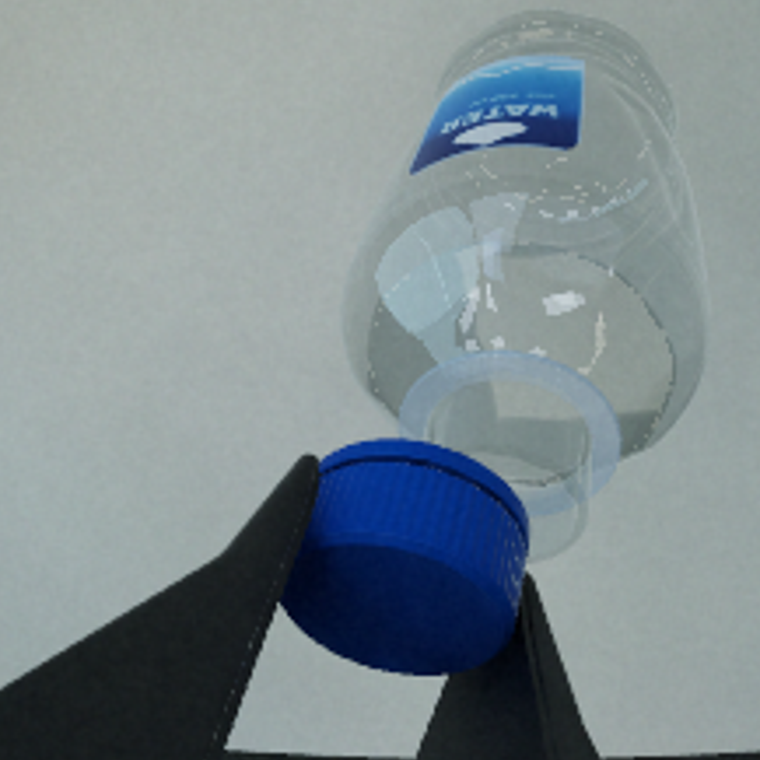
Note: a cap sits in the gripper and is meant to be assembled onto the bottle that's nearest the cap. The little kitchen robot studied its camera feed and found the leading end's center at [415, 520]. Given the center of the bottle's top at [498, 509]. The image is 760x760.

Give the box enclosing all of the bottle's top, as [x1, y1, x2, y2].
[410, 444, 587, 565]

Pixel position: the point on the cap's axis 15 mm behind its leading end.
[390, 615]

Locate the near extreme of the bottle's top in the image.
[514, 446]

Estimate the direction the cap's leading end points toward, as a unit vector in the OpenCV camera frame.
[0.17, -0.72, 0.67]

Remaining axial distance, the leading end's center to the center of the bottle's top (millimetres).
3.9 mm

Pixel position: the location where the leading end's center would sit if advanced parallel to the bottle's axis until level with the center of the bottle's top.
[420, 498]

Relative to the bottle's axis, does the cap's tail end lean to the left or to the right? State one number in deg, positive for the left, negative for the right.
0.8
